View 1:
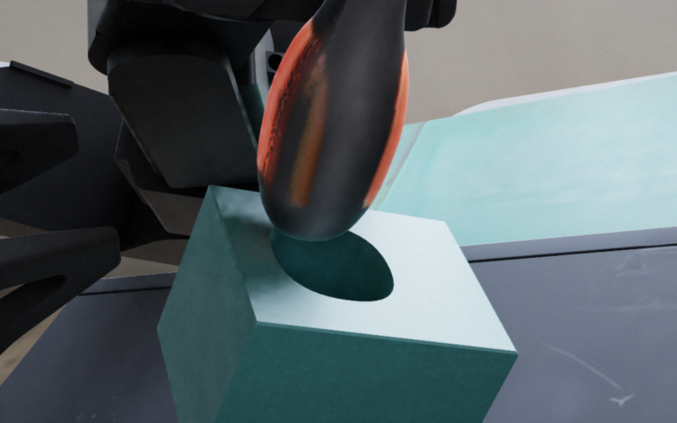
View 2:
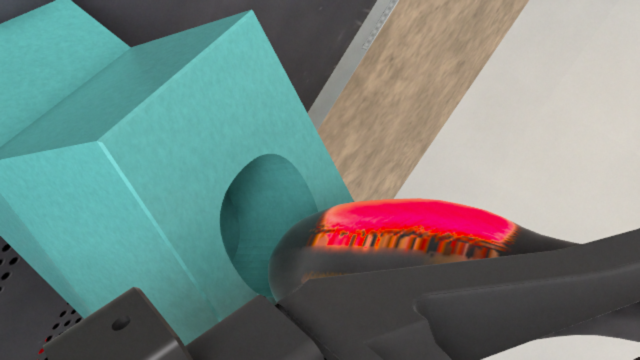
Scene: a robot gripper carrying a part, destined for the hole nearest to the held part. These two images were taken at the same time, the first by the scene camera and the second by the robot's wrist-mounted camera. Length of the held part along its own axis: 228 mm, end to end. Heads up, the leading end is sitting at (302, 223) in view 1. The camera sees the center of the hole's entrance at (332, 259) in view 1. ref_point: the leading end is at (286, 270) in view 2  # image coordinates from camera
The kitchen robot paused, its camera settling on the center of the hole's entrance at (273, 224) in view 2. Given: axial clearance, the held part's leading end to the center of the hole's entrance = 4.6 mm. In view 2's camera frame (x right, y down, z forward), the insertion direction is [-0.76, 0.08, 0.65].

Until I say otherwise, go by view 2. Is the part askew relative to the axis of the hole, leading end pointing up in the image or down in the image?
up
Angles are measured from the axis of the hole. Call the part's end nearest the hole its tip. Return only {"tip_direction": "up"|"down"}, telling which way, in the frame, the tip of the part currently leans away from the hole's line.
{"tip_direction": "up"}
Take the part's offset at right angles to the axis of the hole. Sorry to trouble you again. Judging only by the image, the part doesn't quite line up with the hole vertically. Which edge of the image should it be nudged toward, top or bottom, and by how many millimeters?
Top, 10.7 mm
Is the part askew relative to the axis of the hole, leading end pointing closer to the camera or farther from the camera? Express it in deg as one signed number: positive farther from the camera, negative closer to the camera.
-7
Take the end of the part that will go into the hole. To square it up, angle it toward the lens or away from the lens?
Away from the lens
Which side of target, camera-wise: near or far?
Near.
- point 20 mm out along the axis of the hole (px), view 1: (360, 194)
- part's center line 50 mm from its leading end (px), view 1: (351, 52)
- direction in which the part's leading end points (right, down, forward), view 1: [-0.24, 0.78, 0.57]
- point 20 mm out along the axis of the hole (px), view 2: (339, 221)
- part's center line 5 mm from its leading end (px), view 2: (304, 271)
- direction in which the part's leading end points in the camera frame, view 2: [-0.83, 0.01, 0.55]
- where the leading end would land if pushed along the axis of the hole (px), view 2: (272, 270)
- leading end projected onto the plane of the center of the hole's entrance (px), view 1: (296, 238)
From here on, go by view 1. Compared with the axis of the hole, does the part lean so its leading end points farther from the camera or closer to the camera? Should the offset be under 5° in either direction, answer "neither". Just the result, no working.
farther
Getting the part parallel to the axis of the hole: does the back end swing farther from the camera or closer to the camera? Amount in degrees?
farther, 6°
